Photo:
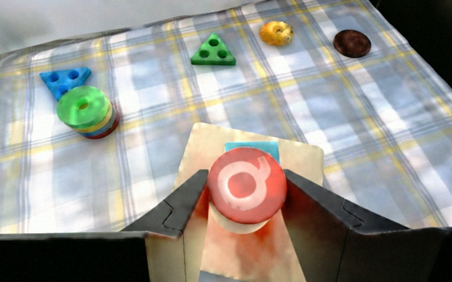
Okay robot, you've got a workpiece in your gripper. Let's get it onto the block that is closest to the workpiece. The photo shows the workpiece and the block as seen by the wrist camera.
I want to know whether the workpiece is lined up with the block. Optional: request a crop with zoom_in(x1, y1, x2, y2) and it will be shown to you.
zoom_in(80, 42, 320, 282)
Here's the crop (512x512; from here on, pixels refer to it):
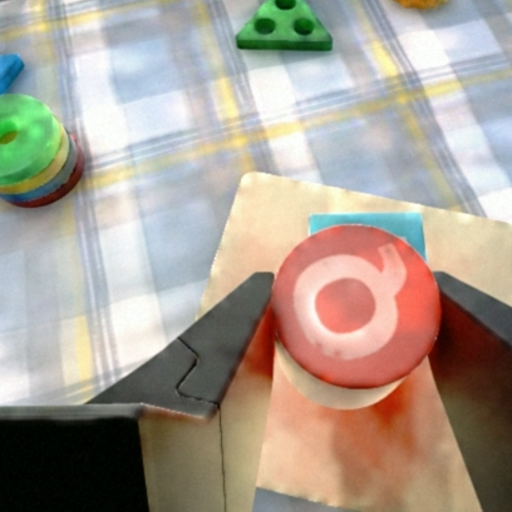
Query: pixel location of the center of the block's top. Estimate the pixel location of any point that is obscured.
(369, 264)
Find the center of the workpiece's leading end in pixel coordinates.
(342, 338)
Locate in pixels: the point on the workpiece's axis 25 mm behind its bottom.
(354, 305)
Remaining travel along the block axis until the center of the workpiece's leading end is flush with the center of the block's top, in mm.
2.8 mm
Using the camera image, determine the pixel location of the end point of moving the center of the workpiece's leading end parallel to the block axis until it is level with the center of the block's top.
(342, 341)
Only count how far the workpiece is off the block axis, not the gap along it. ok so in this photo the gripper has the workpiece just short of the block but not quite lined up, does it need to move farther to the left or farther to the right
farther to the right
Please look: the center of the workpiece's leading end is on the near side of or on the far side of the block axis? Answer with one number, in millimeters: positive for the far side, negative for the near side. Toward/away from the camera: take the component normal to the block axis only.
-20.0
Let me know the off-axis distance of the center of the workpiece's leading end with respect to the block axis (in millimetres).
20.0 mm
